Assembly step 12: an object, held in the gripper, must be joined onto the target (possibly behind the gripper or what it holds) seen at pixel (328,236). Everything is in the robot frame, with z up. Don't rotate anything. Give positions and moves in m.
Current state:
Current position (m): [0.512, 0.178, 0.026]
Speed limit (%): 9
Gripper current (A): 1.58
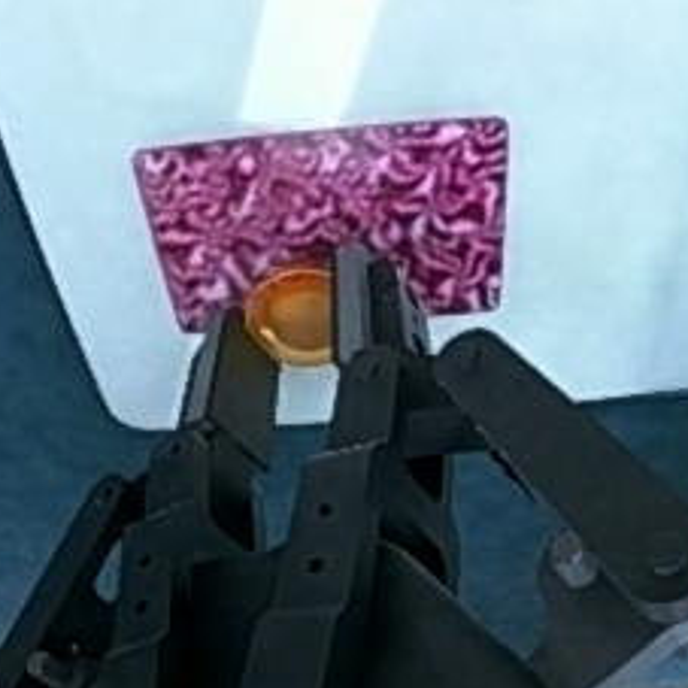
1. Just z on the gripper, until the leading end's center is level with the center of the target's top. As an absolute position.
[0.512, 0.178, 0.015]

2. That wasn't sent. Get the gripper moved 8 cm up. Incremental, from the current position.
[0.000, 0.000, 0.080]
